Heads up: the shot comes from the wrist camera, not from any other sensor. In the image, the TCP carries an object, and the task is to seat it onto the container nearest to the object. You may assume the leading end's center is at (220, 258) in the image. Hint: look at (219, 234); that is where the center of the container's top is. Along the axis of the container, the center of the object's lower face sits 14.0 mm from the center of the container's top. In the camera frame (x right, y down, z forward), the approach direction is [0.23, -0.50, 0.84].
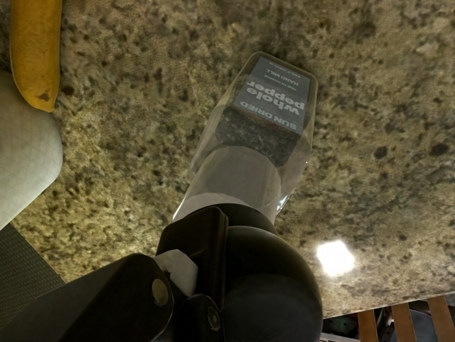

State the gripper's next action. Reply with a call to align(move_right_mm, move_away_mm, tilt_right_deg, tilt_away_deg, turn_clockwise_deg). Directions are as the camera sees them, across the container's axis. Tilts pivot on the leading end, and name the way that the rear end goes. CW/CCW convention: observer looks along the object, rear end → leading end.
align(-3.5, 1.8, -22, 15, 0)

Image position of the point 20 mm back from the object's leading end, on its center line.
(232, 293)

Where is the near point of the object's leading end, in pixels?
(234, 202)

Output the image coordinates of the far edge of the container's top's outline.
(207, 268)

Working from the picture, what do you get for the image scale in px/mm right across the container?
2.4

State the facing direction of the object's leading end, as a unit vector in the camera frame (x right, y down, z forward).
[-0.22, -0.39, 0.89]

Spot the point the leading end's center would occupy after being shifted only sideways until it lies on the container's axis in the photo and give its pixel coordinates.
(210, 257)

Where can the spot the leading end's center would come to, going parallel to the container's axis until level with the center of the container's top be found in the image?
(228, 234)
